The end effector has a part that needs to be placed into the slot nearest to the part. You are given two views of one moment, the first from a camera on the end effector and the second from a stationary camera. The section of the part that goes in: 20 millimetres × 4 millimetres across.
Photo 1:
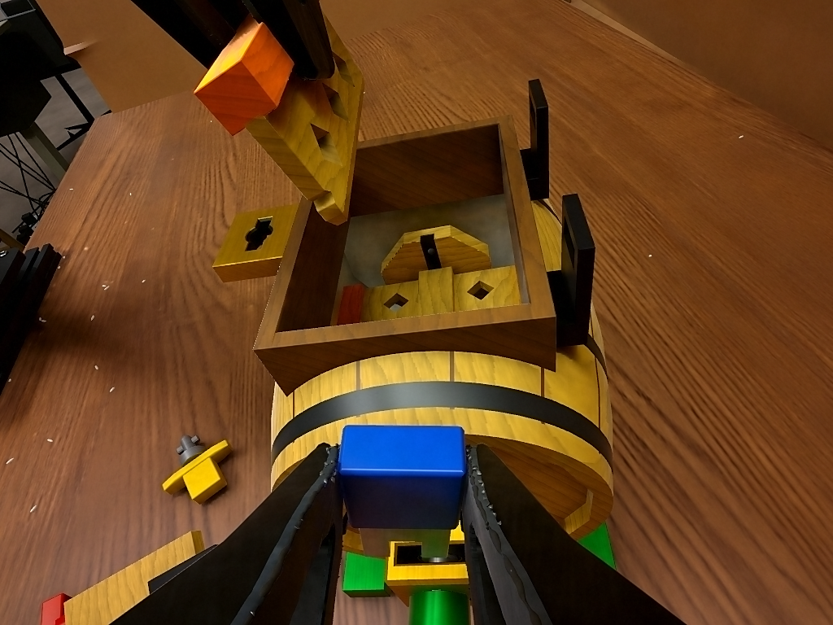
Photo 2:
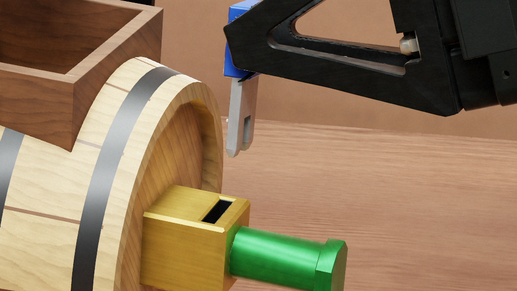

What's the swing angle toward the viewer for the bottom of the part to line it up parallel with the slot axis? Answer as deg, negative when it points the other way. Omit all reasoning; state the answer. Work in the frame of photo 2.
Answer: -12

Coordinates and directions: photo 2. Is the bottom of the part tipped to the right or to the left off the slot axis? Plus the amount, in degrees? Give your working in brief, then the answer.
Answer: Bottom at (238, 153)
50 mm back along its center line: (251, 6)
If it were straight, that would be at (249, 13)
The difference has a component of 2.5 px to the right
At about 3.03 px/mm, that's 2.5 / 3.03 = 0.8 mm
Its top leans asin(0.8 / 50) = 1° that way, so its bottom points to the left
=> 1 degree left

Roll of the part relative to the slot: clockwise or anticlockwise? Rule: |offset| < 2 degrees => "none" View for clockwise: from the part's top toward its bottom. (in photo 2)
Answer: none

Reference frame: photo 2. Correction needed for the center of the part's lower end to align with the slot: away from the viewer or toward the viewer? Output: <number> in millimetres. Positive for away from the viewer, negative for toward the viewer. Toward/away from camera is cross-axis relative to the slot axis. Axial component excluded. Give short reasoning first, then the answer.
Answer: Photo 2: bottom at (238, 153), slot at (217, 209)
Photo 1: bottom at (406, 553), slot at (431, 553)
Let g be the gap along the axis, d the offset away from photo 2's camera, and s the offset to the right in photo 2
s ≈ 5.9 mm
In photo 2 it looks 19.5 mm out along the axis: 0.91 g + 0.42 d = 19.5
In photo 1 it looks -5.3 mm across the axis (right is positive): 0.97 d - 0.25 s = -5.3
Solving: g = 23.2 mm, d = -3.9 mm
=> 3.9

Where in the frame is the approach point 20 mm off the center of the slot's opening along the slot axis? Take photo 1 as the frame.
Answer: (418, 528)

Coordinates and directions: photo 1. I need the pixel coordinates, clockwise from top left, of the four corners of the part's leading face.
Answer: (368, 546), (444, 547), (444, 560), (367, 558)

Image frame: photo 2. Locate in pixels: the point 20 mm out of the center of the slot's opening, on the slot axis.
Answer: (220, 156)

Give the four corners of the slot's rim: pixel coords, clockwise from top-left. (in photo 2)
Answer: (219, 196), (234, 199), (214, 223), (199, 220)

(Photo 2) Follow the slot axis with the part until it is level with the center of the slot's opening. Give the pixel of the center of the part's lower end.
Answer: (233, 215)

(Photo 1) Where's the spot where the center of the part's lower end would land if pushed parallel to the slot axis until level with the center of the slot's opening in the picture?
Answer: (424, 579)

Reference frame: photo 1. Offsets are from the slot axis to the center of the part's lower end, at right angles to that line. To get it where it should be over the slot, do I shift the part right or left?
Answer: right

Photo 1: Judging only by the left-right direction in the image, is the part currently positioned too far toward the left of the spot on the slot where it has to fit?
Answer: Yes

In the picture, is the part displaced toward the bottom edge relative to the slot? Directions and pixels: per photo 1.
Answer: Yes
